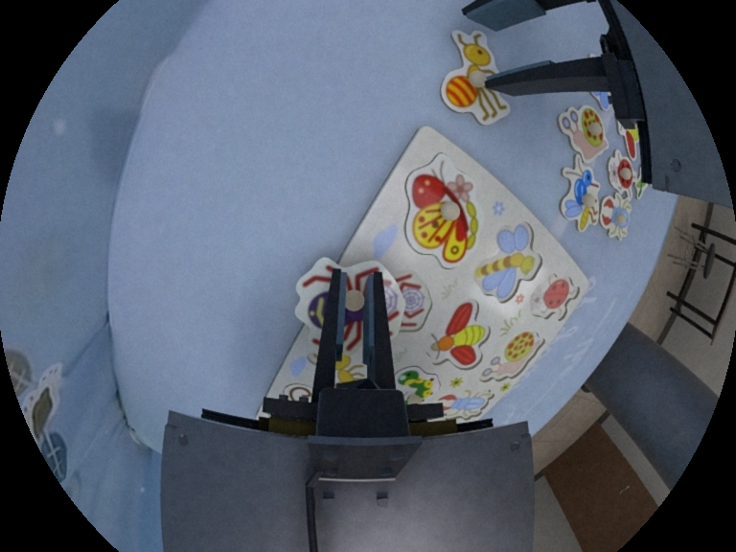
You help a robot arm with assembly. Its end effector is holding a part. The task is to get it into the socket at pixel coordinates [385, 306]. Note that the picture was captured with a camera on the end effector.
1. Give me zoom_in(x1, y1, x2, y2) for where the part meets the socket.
zoom_in(210, 150, 500, 440)
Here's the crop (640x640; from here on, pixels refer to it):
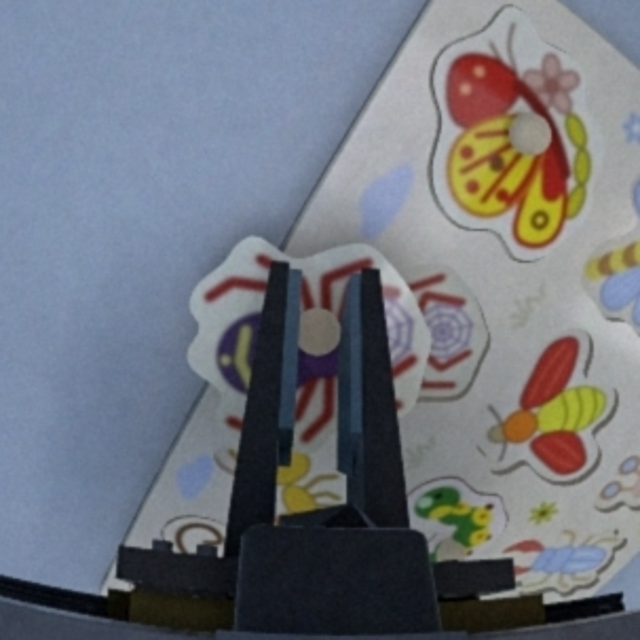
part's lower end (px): (307, 343)
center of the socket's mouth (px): (386, 344)
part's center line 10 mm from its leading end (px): (308, 346)
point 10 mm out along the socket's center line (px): (390, 360)
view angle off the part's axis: 5°
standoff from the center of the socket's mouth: 18.0 mm
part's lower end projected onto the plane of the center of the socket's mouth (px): (306, 316)
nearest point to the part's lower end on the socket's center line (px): (394, 373)
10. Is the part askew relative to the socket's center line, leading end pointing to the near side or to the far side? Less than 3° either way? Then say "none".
far side
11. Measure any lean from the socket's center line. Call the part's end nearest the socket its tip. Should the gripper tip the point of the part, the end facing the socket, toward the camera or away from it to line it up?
Toward the camera
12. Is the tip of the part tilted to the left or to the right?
The tip is tilted to the left.
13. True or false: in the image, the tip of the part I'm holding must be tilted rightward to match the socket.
True
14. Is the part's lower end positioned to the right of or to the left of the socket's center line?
left
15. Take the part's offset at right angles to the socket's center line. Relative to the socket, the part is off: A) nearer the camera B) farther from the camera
A
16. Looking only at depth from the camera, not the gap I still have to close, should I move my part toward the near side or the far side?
Toward the far side.
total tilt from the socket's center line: 23°
